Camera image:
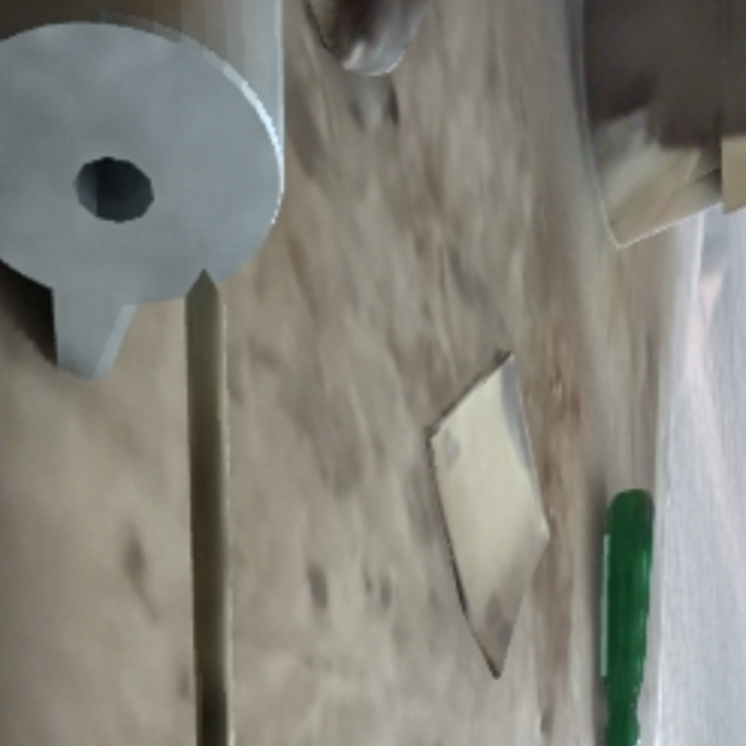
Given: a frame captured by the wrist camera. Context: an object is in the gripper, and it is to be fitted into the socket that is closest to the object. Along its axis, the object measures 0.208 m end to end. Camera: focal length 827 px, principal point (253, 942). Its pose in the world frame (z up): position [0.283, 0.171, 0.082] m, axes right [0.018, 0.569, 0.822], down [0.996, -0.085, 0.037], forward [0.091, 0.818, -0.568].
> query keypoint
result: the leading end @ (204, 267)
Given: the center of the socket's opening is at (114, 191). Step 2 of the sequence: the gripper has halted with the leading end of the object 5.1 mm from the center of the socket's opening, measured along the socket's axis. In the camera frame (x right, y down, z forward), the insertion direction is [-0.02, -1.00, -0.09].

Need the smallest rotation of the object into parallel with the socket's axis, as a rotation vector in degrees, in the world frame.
[0, -1, -1]

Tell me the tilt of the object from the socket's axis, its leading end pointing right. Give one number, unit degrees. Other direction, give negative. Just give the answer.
0

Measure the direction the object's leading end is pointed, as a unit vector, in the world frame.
[-1.00, -0.02, 0.01]

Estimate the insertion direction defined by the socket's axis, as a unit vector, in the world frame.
[-1.00, 0.00, 0.00]

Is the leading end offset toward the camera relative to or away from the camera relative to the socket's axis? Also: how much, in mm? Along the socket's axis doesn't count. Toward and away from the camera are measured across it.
away, 2 mm

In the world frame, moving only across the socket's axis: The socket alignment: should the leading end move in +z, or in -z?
-z

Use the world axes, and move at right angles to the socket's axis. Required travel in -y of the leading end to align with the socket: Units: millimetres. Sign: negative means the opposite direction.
7
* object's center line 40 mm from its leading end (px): (213, 696)
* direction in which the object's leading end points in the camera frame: [-0.02, -0.99, -0.11]
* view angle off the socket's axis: 53°
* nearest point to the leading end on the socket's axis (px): (116, 250)
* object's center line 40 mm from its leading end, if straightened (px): (213, 695)
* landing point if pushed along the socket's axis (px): (202, 210)
